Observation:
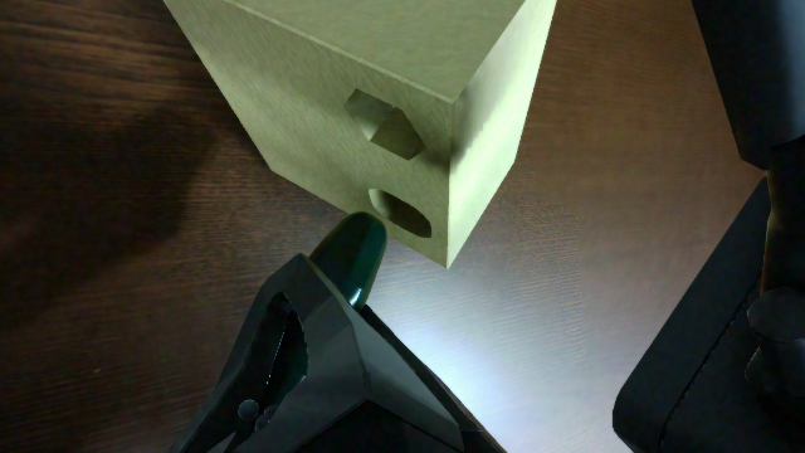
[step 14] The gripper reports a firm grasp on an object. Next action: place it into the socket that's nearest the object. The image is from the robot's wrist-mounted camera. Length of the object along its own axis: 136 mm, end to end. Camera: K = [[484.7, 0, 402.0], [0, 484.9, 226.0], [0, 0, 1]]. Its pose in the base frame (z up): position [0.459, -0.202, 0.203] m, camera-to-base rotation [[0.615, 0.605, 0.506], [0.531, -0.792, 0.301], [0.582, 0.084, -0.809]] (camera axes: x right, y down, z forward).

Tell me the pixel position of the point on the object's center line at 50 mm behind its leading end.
(284, 373)

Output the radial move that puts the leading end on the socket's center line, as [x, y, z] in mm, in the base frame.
[1.2, 0.0, 10.2]

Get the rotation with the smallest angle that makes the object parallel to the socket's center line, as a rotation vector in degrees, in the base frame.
[7, 0, -2]

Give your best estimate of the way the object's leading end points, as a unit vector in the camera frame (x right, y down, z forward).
[0.44, -0.82, 0.37]

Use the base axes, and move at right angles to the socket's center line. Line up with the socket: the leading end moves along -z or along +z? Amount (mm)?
+z, 10.2 mm

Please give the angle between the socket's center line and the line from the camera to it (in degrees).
71°

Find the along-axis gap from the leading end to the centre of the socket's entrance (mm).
2.9 mm

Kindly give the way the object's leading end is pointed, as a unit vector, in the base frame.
[-0.04, 0.99, -0.11]

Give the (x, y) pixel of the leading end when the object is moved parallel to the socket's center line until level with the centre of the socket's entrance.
(378, 209)

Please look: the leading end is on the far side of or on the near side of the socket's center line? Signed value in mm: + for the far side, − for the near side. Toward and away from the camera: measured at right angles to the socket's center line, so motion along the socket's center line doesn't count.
8.3

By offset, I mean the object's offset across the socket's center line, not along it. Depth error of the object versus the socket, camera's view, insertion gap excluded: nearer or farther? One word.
farther

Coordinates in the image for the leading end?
(372, 216)

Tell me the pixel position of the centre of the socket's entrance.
(400, 214)

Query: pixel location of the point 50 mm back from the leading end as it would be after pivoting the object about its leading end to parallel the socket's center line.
(269, 364)

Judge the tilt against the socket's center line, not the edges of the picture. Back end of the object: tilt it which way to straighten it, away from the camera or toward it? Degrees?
Away from the camera, 5°

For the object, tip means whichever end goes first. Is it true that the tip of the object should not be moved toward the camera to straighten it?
No

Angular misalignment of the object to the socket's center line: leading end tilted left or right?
left
